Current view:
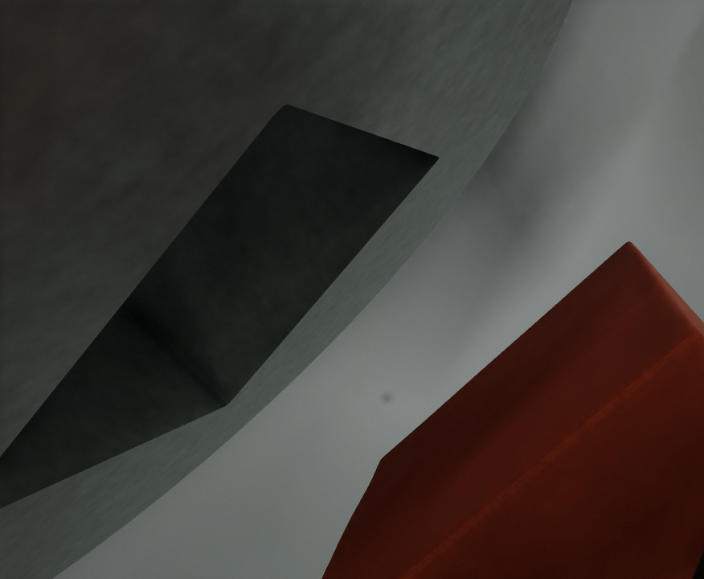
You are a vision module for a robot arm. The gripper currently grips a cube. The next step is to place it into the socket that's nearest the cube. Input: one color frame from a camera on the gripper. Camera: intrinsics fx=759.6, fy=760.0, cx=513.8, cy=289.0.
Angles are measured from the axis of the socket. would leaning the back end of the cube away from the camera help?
no
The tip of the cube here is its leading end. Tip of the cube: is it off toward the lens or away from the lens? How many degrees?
Toward the lens, 11°
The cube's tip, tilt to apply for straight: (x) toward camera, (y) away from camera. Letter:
y
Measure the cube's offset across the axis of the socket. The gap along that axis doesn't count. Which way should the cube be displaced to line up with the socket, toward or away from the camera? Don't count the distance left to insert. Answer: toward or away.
away
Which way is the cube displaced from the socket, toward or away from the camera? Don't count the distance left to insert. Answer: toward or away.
toward
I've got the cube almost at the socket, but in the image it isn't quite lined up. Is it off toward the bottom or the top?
top
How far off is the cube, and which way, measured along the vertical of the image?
12.0 mm toward the top
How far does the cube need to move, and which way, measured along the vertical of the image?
12.0 mm toward the bottom
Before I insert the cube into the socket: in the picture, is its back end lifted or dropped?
Dropped
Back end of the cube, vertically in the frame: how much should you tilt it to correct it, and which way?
2°, up
